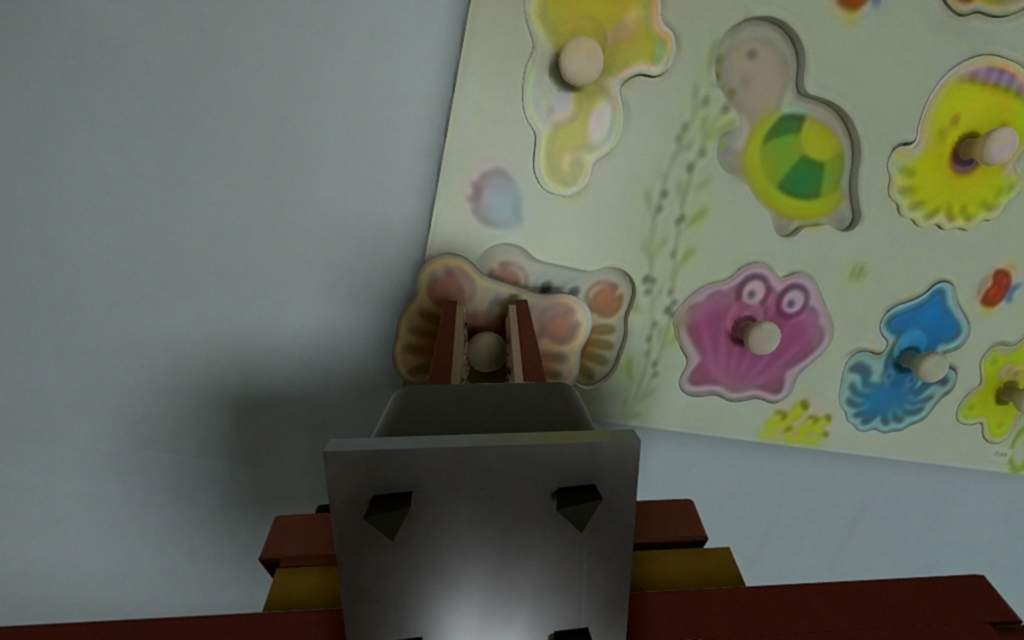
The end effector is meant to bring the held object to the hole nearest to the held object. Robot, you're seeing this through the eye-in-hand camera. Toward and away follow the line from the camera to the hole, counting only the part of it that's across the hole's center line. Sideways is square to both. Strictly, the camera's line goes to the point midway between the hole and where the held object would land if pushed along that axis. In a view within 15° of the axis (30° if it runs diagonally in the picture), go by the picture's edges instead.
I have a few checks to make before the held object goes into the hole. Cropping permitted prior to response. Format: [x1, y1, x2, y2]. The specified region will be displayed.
[160, 110, 690, 640]
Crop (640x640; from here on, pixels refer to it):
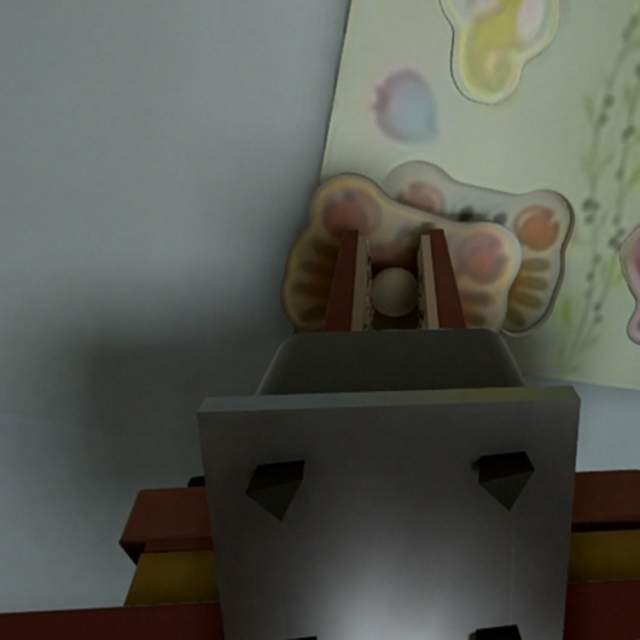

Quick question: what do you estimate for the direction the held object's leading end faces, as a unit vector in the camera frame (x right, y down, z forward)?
[-0.06, -0.24, 0.97]

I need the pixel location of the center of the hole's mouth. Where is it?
[470, 253]

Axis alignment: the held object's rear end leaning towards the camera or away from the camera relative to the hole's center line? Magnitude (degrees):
4 degrees towards

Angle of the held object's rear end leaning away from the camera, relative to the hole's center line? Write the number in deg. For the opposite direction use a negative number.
-4

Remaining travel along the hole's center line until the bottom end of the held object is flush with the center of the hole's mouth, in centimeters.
0.6 cm

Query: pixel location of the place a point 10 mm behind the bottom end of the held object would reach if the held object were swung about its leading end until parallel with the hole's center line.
[406, 287]

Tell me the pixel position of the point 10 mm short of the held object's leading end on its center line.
[402, 286]

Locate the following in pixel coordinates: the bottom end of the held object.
[402, 275]

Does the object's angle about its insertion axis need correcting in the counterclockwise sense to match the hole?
Yes.

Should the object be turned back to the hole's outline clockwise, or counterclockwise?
counterclockwise

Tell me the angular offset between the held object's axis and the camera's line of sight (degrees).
16

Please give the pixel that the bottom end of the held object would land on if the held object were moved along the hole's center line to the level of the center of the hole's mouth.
[400, 269]

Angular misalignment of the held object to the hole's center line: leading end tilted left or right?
Right

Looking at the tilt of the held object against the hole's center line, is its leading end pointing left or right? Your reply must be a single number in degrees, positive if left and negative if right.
-4
